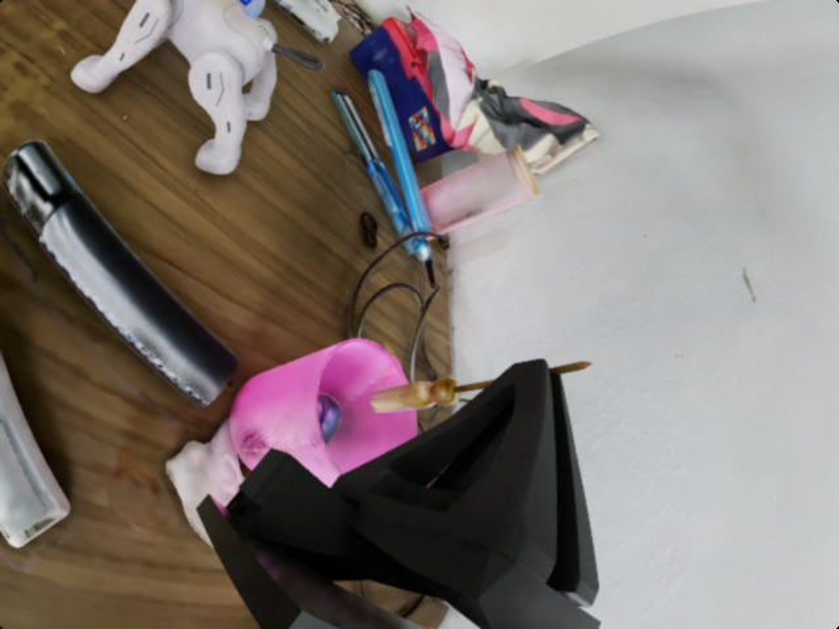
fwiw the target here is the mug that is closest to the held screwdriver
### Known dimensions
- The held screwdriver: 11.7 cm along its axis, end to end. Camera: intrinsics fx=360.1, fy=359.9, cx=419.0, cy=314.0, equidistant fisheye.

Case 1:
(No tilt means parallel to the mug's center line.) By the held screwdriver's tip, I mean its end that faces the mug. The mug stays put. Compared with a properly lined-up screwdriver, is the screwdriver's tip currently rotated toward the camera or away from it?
The tip is rotated 15° away from the camera.

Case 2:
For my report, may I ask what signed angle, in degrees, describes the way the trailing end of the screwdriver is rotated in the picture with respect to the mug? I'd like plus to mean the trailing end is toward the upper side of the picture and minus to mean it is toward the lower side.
-2°

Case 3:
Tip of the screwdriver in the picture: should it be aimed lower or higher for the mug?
lower

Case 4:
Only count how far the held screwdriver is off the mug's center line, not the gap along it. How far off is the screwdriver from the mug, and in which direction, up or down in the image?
6 mm up
